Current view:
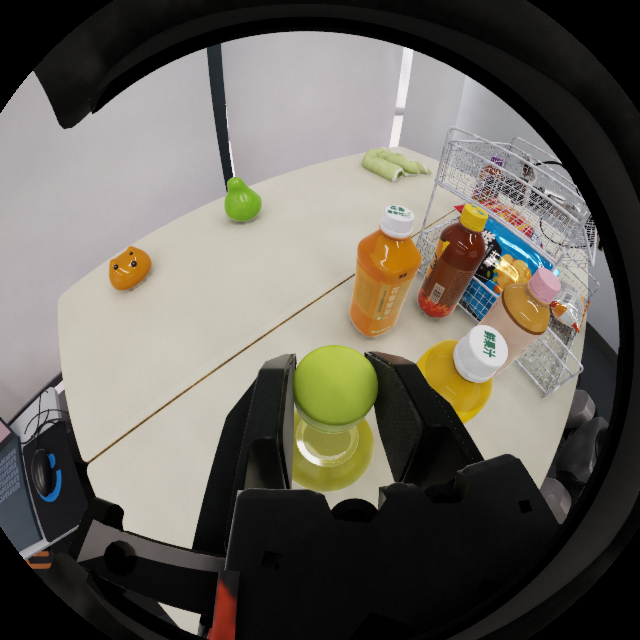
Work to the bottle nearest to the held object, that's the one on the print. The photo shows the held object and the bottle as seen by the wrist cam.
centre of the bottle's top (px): (328, 429)
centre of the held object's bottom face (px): (332, 397)
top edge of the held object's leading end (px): (331, 363)
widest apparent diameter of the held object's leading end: 75 px
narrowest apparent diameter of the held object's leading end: 70 px
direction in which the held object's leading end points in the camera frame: [-0.03, 0.54, 0.84]
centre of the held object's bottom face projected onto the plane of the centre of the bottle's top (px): (330, 410)
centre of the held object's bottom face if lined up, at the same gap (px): (331, 419)
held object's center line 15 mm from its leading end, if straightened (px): (334, 382)
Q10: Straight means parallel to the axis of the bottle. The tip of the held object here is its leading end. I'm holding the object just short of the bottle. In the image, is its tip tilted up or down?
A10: Up
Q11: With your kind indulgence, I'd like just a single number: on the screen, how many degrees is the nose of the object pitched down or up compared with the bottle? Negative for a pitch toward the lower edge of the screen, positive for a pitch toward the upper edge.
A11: +3°
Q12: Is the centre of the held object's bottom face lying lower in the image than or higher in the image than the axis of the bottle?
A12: higher
